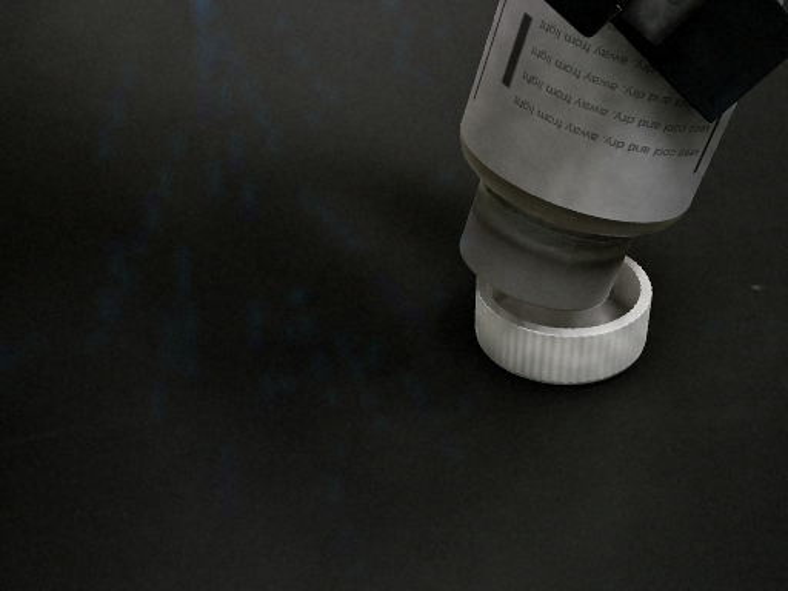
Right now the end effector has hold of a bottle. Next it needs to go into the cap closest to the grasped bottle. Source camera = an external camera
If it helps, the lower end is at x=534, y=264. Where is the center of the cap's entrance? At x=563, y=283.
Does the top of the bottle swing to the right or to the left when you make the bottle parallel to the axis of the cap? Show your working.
Lower end at x=534, y=264
50 mm back along its center line: x=615, y=55
If it were straight, that would be at x=547, y=51
The difference has a component of 68.9 px to the right
At about 5.16 px/mm, that's 68.9 / 5.16 = 13.4 mm
Its top leans asin(13.4 / 50) = 16° that way, so its lower end points to the left
=> Left
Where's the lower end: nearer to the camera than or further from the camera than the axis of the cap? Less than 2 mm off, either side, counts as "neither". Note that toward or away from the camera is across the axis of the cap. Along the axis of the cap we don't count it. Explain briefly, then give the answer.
Lower end at x=534, y=264, cap at x=563, y=283
Gap along the axis ≈ 7.6 mm
Pushed straight in, it lands at x=533, y=292
Its miss has a component of 11.6 px nearer to the camera
Scale that way ≈ 2.5 px/mm
Offset = 11.6 / 2.5 = 4.6 mm
=> Nearer
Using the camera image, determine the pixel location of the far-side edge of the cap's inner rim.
x=565, y=242
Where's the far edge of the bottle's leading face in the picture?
x=536, y=228
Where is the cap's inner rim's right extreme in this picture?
x=642, y=288
